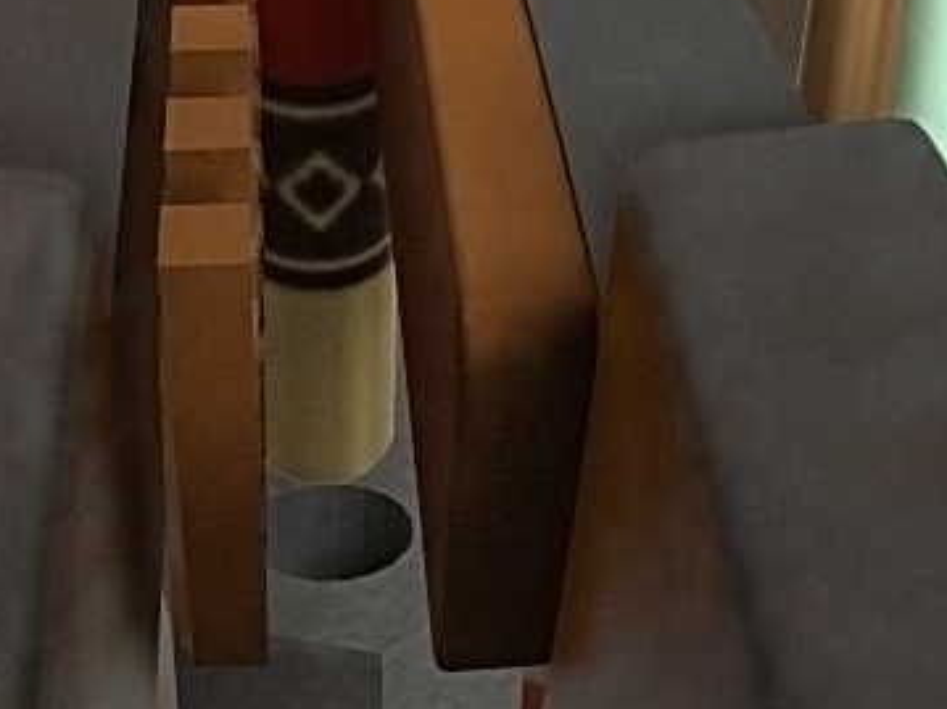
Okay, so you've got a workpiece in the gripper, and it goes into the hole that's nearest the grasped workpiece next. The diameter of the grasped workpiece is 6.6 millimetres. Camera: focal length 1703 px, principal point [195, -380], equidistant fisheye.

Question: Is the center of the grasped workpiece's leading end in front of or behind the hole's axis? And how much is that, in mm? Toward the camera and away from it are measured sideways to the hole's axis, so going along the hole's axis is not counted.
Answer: 3 mm in front
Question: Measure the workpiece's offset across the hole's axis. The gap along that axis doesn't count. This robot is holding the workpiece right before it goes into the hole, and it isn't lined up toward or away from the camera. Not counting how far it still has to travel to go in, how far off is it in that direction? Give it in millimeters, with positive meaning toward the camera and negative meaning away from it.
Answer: +3 mm
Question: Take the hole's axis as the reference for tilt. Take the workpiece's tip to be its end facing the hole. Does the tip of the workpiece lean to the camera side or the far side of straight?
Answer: It leans to the far side, by 10.8°.
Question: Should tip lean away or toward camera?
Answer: toward
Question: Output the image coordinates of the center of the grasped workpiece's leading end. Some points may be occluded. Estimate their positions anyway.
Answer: [322, 444]
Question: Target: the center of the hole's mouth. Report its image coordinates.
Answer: [330, 530]
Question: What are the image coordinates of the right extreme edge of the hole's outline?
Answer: [414, 528]
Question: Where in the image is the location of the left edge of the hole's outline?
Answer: [245, 532]
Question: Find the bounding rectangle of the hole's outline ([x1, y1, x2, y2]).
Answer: [246, 484, 413, 580]
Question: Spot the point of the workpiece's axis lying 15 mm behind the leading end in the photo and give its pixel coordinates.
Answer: [318, 198]
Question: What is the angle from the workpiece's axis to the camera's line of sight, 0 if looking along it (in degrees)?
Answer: 44.5
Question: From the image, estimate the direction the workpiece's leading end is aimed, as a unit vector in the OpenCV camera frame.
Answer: [0.05, 0.95, 0.30]
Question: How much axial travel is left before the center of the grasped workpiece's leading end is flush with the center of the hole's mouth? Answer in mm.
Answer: 8 mm
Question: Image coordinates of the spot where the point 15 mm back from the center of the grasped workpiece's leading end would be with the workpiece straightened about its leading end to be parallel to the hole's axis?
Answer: [316, 165]
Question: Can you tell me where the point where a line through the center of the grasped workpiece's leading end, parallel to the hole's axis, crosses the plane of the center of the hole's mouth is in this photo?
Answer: [323, 569]
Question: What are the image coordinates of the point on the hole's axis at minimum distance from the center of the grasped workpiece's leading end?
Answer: [328, 408]
